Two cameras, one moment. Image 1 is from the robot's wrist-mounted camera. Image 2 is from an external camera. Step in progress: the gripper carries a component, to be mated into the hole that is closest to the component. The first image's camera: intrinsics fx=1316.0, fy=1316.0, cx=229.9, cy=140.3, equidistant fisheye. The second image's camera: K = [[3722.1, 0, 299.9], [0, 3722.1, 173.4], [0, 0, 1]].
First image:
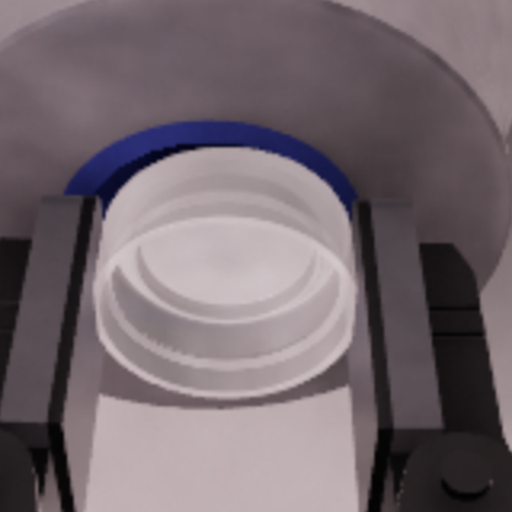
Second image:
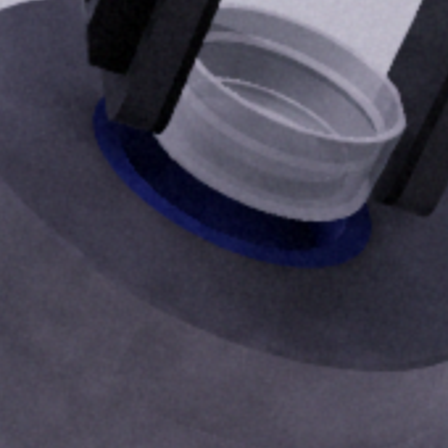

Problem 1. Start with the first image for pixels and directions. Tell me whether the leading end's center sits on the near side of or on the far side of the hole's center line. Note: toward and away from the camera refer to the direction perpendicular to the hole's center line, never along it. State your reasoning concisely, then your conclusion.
The first image: leading end at [226, 238], hole at [209, 234]
The second image: leading end at [255, 153], hole at [233, 171]
Let g be the gap along the axis, d the offset away from the first image's camera, and s the offset to the right in the first image
s ≈ 2.2 mm
In the first image it looks 0.4 mm out along the axis: 0.73 g + 0.68 d - 0.01 s = 0.4
In the second image it looks 3.4 mm out along the axis: 0.88 g - 0.45 d + 0.14 s = 3.4
Solving: g = 2.5 mm, d = -2.0 mm
Answer: near side
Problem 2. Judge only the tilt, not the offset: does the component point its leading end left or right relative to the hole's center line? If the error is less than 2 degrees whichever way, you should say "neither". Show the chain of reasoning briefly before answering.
Leading end at [226, 238]
10 mm back along its center line: [225, 296]
If it were straight, that would be at [227, 298]
The difference has a component of 1.6 px left
At about 8.28 px/mm, that's 1.6 / 8.28 = 0.2 mm
Its rear end leans asin(0.2 / 10) = 1° that way, so its leading end points right
Answer: neither
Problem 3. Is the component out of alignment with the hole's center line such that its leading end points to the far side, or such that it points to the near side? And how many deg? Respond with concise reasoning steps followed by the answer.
Leading end at [226, 238]
10 mm back along its center line: [225, 296]
If it were straight, that would be at [227, 298]
The difference has a component of 2.5 px to the near side
At about 5.33 px/mm, that's 2.5 / 5.33 = 0.5 mm
Its rear end leans asin(0.5 / 10) = 3° that way, so its leading end points to the far side
Answer: far side, 3 degrees
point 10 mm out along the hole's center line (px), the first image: [209, 294]
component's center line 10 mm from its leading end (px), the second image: [284, 90]
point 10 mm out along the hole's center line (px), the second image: [264, 110]
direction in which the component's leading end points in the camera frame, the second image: [-0.39, 0.82, 0.43]
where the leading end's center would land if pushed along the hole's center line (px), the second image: [247, 168]
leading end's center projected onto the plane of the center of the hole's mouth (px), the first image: [226, 224]
